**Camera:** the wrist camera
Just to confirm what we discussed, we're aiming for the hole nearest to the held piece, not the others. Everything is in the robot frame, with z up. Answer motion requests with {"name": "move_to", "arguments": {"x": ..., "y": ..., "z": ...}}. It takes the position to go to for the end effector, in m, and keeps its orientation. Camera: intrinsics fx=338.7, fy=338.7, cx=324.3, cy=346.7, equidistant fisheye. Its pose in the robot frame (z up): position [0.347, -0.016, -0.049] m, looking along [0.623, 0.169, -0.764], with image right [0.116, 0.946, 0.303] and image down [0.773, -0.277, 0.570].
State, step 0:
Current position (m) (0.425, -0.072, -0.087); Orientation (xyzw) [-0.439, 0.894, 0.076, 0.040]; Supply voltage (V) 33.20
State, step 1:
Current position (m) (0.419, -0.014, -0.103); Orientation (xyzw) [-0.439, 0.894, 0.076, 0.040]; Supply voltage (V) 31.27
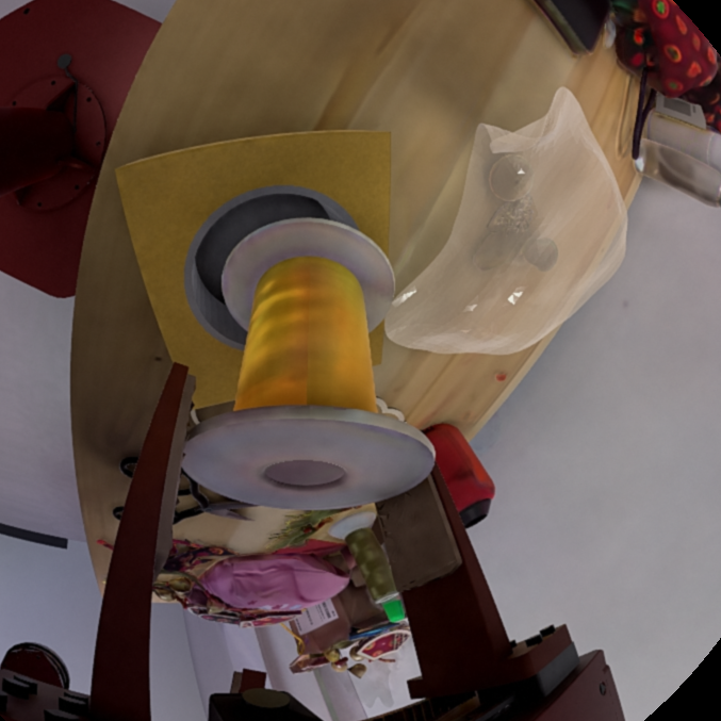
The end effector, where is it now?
(0.419, -0.014, -0.103)

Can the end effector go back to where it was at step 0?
{"name": "move_to", "arguments": {"x": 0.425, "y": -0.072, "z": -0.087}}
